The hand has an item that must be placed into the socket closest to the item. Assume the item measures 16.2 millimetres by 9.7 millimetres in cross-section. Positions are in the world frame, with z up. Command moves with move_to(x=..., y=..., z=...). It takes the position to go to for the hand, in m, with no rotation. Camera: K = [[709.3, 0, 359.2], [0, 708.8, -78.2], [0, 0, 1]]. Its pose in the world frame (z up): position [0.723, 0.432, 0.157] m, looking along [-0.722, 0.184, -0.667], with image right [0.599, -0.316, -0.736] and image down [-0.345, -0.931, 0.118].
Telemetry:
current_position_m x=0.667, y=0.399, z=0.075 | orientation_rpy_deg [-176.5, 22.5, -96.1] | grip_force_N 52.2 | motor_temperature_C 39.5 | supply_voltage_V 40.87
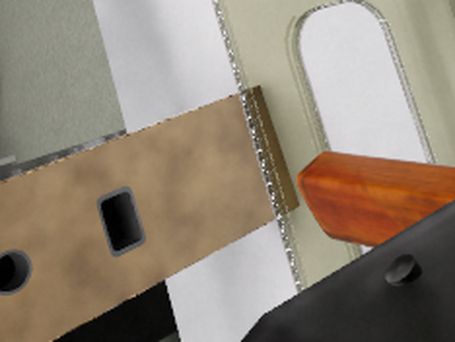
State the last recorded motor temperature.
39.5 C
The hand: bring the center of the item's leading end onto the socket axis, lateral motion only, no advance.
move_to(x=0.667, y=0.398, z=0.073)
